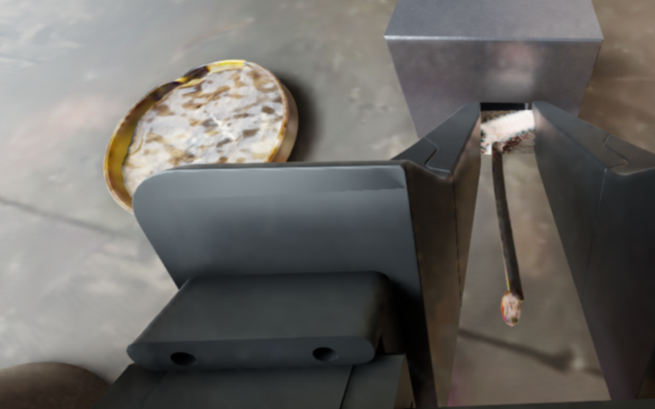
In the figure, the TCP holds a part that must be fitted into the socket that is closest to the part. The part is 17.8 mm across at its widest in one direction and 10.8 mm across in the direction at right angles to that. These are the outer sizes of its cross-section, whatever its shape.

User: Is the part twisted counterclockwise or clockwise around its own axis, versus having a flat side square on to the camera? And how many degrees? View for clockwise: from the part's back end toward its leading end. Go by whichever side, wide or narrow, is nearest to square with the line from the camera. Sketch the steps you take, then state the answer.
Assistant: Across its leading end, its midline runs from (481, 121) to (532, 120)
Square to the camera, that would run from (481, 121) to (532, 120)
So it's rolled about 0°
=> 0°
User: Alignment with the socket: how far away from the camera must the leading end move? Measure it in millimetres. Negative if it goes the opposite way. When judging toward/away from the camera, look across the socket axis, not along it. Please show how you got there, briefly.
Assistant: Leading end at (506, 120), socket at (502, 112)
Gap along the axis ≈ 8.7 mm
Pushed straight in, it lands at (506, 101)
Its miss has a component of 10.9 px towards the camera
Scale that way ≈ 1.71 px/mm
Offset = 10.9 / 1.71 = 6.4 mm
=> 6.4
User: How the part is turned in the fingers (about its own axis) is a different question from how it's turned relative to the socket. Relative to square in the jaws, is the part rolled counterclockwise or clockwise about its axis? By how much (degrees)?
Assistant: 3° counterclockwise
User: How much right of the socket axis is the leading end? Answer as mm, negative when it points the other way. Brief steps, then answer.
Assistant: Leading end at (506, 120), socket at (502, 112)
Gap along the axis ≈ 8.7 mm
Pushed straight in, it lands at (506, 101)
Its miss has a component of 4.0 px right
Scale that way ≈ 2.69 px/mm
Offset = 4.0 / 2.69 = 1.5 mm
=> 1.5
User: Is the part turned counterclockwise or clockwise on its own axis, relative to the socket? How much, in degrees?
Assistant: 3° counterclockwise
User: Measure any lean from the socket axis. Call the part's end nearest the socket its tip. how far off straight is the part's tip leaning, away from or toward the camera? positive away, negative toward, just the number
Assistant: +4°
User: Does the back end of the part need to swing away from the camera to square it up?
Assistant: Yes
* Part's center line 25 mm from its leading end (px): (508, 185)
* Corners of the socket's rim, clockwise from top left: (477, 102), (528, 103), (526, 122), (478, 121)
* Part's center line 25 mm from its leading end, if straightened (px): (507, 188)
